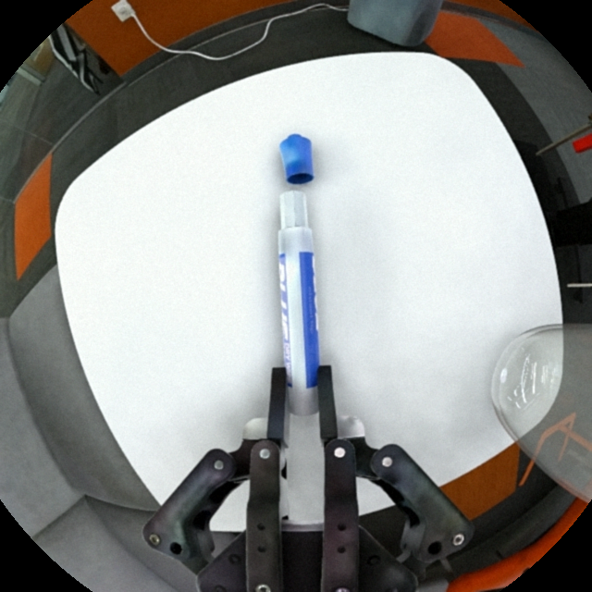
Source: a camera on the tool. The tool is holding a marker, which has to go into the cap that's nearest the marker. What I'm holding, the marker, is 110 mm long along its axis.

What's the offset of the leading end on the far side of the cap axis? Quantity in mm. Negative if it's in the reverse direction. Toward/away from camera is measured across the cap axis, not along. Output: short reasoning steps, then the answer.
Leading end at [292, 195], cap at [300, 178]
Gap along the axis ≈ 13.4 mm
Pushed straight in, it lands at [290, 172]
Its miss has a component of 7.5 px to the near side
Scale that way ≈ 0.79 px/mm
Offset = 7.5 / 0.79 = 9.5 mm
Final answer: -9.5
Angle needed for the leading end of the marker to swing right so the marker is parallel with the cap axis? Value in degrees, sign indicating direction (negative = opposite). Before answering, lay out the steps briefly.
Leading end at [292, 195]
50 mm back along its center line: [298, 294]
If it were straight, that would be at [304, 293]
The difference has a component of 5.7 px left
At about 2.07 px/mm, that's 5.7 / 2.07 = 2.8 mm
Its tail end leans asin(2.8 / 50) = 3° that way, so its leading end points right
Final answer: -3
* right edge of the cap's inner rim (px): [313, 177]
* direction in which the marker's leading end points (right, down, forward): [-0.05, -1.00, -0.03]
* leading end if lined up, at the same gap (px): [302, 200]
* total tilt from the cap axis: 3°
